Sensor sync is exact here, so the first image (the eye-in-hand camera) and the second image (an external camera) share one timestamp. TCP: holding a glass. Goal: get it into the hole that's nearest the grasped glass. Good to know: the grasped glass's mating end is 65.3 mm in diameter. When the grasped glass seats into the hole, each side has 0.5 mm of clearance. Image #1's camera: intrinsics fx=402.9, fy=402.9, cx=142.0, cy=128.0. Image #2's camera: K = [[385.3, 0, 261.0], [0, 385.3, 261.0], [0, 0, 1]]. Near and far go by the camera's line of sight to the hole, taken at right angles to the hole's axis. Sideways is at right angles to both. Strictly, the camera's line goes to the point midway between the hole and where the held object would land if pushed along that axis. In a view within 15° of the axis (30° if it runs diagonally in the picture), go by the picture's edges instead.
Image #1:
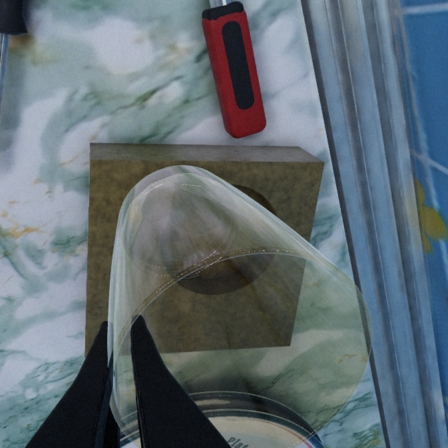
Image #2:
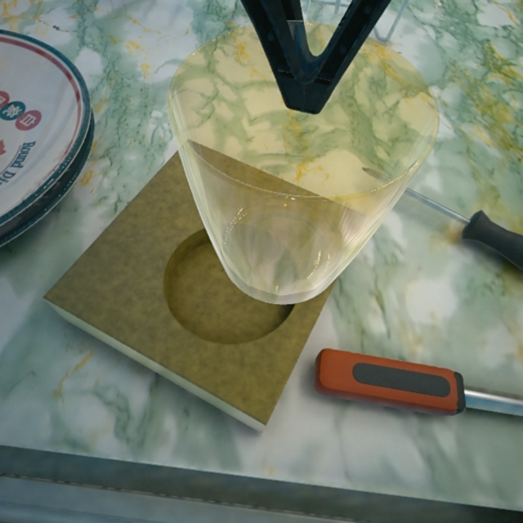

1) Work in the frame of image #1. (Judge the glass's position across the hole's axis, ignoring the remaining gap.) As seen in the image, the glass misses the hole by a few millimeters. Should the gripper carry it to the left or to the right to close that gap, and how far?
To the right, 15.0 mm

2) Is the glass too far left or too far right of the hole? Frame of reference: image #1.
left

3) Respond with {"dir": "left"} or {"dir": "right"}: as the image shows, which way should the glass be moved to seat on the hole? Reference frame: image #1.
{"dir": "right"}

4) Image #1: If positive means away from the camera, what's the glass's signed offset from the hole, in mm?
-24.9 mm

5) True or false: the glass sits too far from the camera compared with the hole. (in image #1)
False

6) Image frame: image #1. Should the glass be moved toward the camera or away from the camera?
away from the camera
